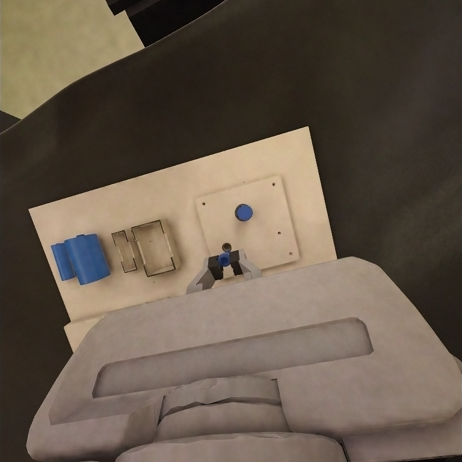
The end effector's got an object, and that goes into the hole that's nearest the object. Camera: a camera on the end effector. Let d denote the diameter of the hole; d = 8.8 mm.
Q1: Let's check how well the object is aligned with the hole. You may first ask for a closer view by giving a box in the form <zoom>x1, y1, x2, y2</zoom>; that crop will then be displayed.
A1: <zoom>170, 200, 270, 300</zoom>
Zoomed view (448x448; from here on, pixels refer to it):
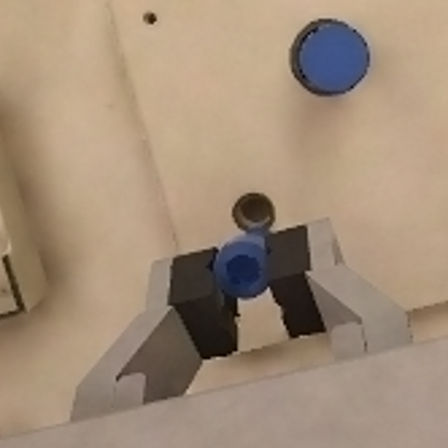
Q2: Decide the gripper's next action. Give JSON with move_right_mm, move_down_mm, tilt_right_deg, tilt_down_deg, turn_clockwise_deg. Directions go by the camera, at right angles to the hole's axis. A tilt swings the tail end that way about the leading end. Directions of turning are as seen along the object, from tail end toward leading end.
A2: {"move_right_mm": -3.2, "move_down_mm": -0.8, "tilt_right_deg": 4, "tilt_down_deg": 1, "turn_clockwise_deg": 0}
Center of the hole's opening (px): (254, 213)
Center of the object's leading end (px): (259, 242)
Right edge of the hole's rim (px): (269, 213)
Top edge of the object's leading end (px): (259, 225)
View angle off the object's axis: 14 degrees
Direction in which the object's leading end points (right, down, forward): [0.11, -0.08, 0.99]
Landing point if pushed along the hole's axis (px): (265, 216)
